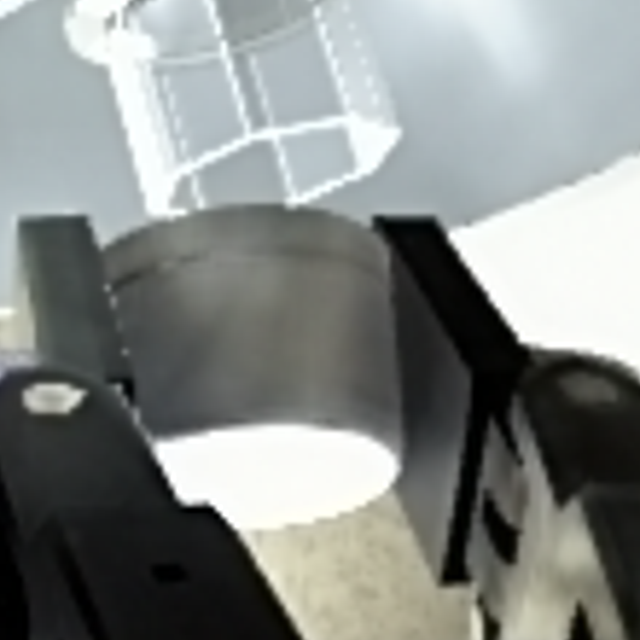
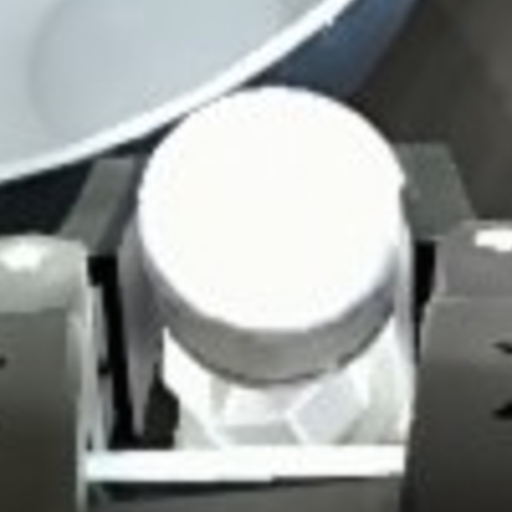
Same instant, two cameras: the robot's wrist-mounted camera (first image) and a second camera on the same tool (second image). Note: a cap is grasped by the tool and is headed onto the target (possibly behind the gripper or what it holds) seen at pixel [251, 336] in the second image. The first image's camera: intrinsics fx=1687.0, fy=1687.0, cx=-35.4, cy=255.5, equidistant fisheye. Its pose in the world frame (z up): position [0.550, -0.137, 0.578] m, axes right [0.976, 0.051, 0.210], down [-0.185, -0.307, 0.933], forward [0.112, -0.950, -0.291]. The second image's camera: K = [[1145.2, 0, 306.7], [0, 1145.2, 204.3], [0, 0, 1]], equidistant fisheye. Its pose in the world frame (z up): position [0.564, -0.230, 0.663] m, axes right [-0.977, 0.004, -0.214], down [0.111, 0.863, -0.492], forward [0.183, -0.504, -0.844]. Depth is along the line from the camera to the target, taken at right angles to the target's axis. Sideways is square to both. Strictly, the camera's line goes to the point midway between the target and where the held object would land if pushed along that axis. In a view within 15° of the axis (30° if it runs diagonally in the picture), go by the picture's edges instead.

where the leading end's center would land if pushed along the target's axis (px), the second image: [291, 299]
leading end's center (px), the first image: [233, 276]

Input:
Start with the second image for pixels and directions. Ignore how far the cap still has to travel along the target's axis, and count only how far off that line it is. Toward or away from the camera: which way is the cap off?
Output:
Away from the camera

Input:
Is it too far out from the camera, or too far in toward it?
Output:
Too far out from the camera, 1.7 mm.
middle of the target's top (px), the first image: [273, 173]
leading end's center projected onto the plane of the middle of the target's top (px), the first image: [212, 199]
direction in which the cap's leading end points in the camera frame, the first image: [-0.01, -0.89, 0.45]
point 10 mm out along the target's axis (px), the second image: [231, 304]
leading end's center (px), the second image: [276, 271]

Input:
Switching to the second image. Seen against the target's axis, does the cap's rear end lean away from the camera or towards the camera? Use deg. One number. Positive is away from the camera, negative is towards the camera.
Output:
-13.6

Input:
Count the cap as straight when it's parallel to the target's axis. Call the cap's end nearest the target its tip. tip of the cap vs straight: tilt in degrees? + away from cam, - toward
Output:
+13.6°
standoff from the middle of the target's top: 8.4 mm

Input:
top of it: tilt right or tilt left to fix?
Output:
left

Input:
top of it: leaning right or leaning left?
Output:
right
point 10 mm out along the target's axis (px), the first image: [300, 267]

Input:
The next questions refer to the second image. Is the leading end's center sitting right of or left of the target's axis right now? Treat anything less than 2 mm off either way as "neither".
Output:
right
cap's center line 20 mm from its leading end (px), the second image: [270, 215]
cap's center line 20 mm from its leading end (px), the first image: [250, 464]
